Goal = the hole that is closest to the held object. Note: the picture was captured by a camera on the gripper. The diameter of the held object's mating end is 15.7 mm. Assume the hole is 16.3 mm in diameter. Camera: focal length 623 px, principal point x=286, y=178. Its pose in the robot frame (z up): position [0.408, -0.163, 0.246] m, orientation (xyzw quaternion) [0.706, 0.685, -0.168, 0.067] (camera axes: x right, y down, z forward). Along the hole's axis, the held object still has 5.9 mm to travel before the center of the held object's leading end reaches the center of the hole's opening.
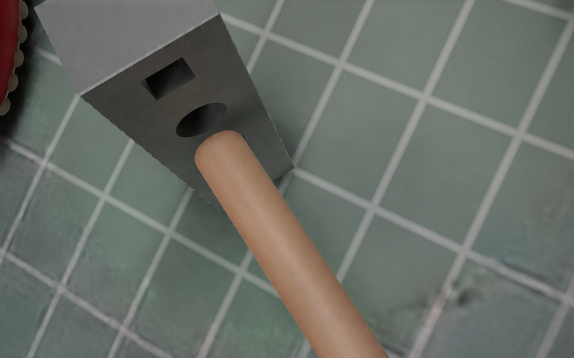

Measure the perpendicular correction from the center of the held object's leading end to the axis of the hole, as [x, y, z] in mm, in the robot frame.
[-0.7, 1.1, 3.9]

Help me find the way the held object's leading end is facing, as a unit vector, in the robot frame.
[-0.83, -0.55, 0.03]

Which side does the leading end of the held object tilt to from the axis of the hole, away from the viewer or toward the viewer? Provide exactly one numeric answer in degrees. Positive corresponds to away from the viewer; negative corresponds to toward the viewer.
-1

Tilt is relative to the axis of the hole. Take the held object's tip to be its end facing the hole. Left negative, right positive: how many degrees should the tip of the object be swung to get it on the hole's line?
3°

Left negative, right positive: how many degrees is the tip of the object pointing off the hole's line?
-3°

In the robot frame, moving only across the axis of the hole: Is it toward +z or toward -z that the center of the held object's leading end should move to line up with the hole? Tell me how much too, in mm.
4 mm +z

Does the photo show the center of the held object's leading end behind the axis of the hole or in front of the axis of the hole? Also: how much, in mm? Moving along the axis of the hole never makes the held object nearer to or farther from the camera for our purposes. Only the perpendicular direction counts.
4 mm behind

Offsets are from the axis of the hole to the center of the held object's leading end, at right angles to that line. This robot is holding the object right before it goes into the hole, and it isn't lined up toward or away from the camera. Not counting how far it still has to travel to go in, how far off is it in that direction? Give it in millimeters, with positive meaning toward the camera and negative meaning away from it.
-4 mm

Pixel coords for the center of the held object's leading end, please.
x=213, y=141

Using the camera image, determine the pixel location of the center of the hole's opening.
x=201, y=120

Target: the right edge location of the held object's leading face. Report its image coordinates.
x=233, y=129

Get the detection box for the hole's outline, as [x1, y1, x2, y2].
[175, 102, 227, 137]

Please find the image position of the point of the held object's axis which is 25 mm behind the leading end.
x=258, y=211

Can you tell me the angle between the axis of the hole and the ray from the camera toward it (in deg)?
65

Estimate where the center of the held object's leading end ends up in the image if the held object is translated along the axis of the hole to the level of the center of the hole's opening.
x=204, y=125
